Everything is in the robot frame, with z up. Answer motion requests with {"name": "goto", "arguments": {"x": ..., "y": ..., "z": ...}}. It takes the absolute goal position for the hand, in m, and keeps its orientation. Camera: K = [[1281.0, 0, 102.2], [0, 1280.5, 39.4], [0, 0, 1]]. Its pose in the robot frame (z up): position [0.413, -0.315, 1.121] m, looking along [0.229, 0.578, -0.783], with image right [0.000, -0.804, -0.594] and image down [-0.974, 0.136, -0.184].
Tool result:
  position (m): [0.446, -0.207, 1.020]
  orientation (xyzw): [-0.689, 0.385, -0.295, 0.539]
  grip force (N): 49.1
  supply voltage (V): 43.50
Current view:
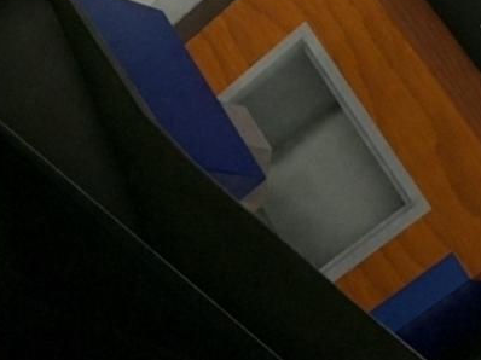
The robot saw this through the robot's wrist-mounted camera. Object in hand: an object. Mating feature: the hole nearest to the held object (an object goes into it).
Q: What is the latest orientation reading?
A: [-0.689, 0.385, -0.295, 0.539]

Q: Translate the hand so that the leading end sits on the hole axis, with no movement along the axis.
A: {"name": "goto", "arguments": {"x": 0.445, "y": -0.209, "z": 1.020}}

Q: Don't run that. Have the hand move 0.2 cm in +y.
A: {"name": "goto", "arguments": {"x": 0.446, "y": -0.205, "z": 1.020}}
